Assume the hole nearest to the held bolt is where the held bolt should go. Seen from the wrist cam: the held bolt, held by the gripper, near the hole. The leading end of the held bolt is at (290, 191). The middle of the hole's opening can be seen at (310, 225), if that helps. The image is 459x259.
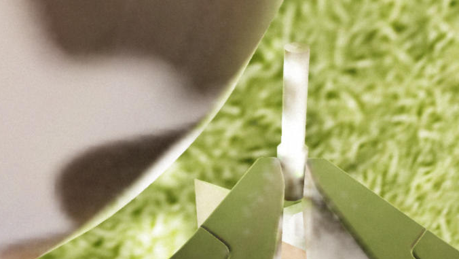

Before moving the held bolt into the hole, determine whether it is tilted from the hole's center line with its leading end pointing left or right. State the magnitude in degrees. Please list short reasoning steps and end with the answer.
Leading end at (290, 191)
30 mm back along its center line: (296, 53)
If it were straight, that would be at (296, 52)
The difference has a component of 0.2 px right
At about 5.93 px/mm, that's 0.2 / 5.93 = 0.0 mm
Its rear end leans asin(0.0 / 30) = 0° that way
=> 0°
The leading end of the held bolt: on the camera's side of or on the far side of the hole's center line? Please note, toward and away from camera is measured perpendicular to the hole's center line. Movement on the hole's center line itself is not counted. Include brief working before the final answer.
Leading end at (290, 191), hole at (310, 225)
Gap along the axis ≈ 5.3 mm
Pushed straight in, it lands at (290, 212)
Its miss has a component of 11.2 px away from the camera
Scale that way ≈ 3.31 px/mm
Offset = 11.2 / 3.31 = 3.4 mm
=> far side
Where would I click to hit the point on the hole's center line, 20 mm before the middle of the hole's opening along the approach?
(316, 140)
